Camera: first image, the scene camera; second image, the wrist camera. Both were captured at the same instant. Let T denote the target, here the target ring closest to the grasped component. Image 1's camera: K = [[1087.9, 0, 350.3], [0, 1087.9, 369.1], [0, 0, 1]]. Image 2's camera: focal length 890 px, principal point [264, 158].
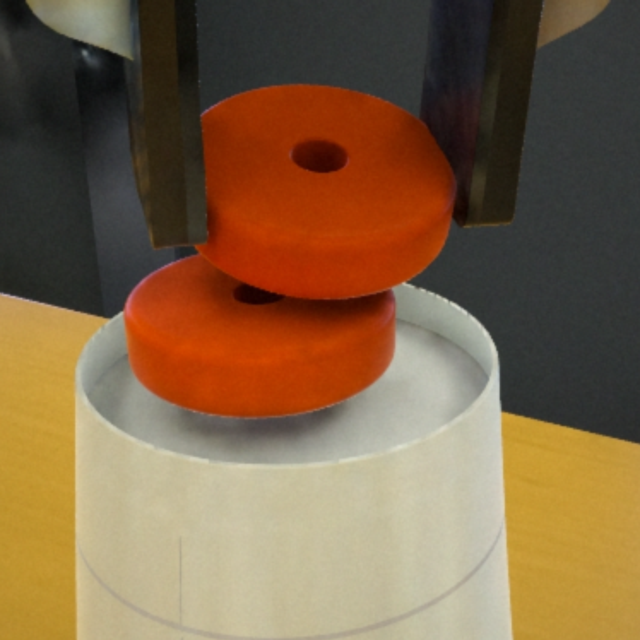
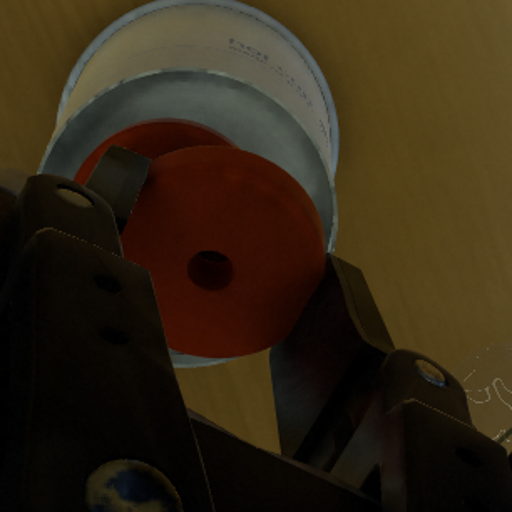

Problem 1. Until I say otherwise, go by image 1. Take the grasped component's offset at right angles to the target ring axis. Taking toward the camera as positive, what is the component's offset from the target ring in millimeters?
-5.3 mm

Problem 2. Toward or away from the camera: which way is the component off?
Away from the camera

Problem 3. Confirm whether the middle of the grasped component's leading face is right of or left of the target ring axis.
right

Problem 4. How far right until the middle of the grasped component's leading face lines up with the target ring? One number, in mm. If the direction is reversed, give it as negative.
-7.7

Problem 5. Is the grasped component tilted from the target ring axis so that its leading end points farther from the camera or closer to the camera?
farther

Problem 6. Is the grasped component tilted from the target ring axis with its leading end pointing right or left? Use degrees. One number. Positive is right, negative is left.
-5
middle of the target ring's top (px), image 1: [260, 291]
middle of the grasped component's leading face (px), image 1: [313, 214]
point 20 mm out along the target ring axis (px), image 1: [253, 149]
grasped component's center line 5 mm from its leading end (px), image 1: [316, 185]
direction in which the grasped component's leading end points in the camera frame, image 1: [-0.10, 0.70, 0.71]
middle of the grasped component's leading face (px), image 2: [217, 239]
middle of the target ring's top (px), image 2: [166, 224]
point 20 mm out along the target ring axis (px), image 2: [158, 253]
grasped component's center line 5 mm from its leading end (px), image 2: [213, 255]
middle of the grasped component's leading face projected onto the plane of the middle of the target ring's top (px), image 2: [217, 227]
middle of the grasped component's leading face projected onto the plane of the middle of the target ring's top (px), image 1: [315, 274]
